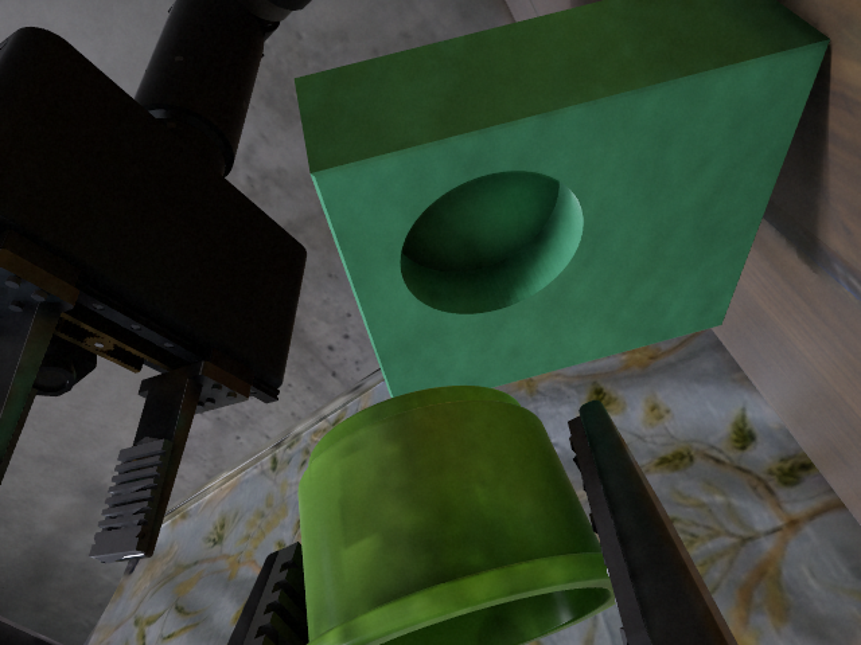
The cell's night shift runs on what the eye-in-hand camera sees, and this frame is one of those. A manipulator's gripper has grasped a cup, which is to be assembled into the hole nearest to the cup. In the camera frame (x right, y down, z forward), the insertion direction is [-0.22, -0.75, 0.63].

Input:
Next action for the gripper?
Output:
Tilt the cup's rear end 4.0° towards the camera, pivoting on its leading end. Move the cup 27 mm right and 18 mm away from the camera. Then push it straight in.
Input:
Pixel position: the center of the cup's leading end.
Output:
x=418, y=444
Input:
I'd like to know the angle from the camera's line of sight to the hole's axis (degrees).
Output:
46.8°
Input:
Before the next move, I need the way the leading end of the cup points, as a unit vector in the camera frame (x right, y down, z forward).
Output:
[-0.25, -0.78, 0.57]
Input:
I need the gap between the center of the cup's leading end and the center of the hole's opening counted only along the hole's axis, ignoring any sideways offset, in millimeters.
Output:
55 mm
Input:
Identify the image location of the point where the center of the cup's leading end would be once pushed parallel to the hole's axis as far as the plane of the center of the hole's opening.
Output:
x=367, y=235
